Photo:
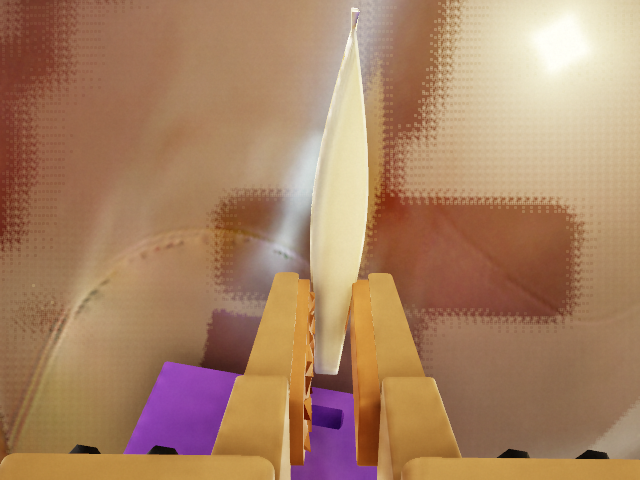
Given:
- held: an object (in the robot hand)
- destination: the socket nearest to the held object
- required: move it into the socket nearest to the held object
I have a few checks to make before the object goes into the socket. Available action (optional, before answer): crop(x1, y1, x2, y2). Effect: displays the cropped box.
crop(190, 240, 430, 480)
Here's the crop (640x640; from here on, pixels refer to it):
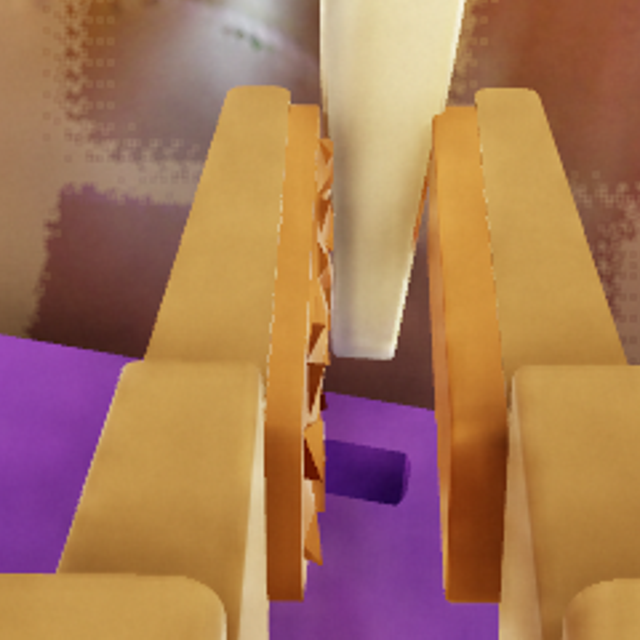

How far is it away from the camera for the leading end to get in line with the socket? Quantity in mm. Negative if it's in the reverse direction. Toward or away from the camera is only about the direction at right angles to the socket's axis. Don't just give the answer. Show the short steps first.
Leading end at [363, 351], socket at [347, 469]
Gap along the axis ≈ 12.5 mm
Pushed straight in, it lands at [354, 452]
Its miss has a component of 17.2 px away from the camera
Scale that way ≈ 10.78 px/mm
Offset = 17.2 / 10.78 = 1.6 mm
Answer: -1.6

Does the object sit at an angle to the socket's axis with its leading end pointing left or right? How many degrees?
0°

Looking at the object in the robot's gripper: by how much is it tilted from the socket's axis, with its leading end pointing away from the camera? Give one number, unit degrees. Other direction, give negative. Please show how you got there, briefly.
If it were straight, the object would be seen about 39° from end-on
It's seen about 50° from end-on
Its tail end leans 50 - 39 = 11° away from the camera, so its leading end points towards the camera
Answer: -11

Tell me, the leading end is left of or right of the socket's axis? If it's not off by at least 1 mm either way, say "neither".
neither

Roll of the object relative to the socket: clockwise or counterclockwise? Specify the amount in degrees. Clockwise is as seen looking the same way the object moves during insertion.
9° counterclockwise

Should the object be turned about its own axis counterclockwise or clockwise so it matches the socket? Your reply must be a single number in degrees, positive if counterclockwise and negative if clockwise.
-9
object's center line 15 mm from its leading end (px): [376, 183]
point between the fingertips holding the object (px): [382, 175]
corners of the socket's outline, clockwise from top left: [292, 432], [413, 454], [403, 507], [280, 484]
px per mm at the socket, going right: 12.9
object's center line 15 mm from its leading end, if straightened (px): [374, 212]
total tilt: 12°
